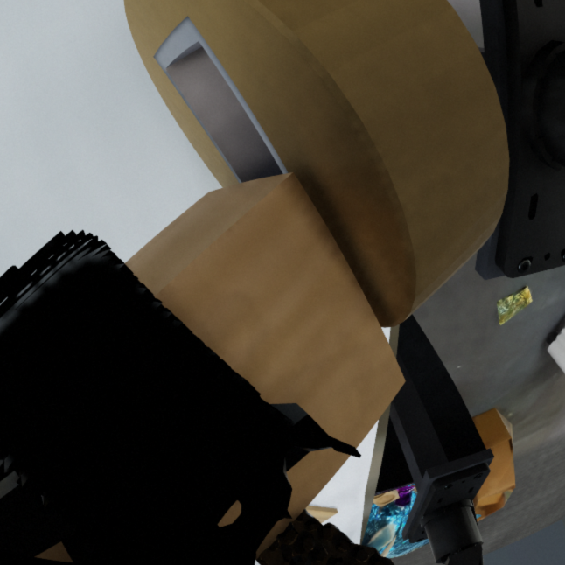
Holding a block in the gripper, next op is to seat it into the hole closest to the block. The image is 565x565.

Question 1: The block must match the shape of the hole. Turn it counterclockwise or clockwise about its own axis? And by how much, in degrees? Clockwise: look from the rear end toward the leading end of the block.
Clockwise, 6 degrees

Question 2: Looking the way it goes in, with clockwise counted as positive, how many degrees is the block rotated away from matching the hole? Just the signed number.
-6

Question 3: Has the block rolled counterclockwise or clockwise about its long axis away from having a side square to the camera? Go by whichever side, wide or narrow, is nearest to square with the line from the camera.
Clockwise

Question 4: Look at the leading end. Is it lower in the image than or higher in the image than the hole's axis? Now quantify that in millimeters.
Lower, 29.8 mm

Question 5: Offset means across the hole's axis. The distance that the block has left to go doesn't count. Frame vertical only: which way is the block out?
Toward the bottom

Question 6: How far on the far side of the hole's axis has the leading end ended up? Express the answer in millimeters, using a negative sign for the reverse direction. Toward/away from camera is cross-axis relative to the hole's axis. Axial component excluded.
-3.8

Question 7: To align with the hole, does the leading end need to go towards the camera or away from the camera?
Away

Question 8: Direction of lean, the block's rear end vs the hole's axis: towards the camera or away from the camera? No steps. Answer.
Towards

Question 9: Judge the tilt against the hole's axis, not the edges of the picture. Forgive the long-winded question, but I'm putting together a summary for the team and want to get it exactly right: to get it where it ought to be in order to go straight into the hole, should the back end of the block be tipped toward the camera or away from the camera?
Away

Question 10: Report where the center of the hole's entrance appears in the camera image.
(245, 158)

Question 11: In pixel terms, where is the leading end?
(311, 284)

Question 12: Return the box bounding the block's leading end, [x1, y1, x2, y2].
[209, 169, 407, 380]

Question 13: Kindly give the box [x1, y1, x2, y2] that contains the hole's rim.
[164, 39, 336, 270]

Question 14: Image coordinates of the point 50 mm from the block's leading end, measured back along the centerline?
(137, 465)

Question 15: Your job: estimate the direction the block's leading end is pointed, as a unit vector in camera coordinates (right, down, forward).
[0.68, -0.68, 0.27]

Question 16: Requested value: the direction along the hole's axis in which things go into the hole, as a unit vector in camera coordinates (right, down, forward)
[0.79, -0.62, 0.02]

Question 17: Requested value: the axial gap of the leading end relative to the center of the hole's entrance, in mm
6.3 mm

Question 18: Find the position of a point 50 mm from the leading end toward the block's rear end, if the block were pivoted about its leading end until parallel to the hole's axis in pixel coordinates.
(126, 427)

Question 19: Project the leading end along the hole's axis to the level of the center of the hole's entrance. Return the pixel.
(334, 265)

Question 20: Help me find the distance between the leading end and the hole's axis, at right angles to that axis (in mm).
30.0 mm
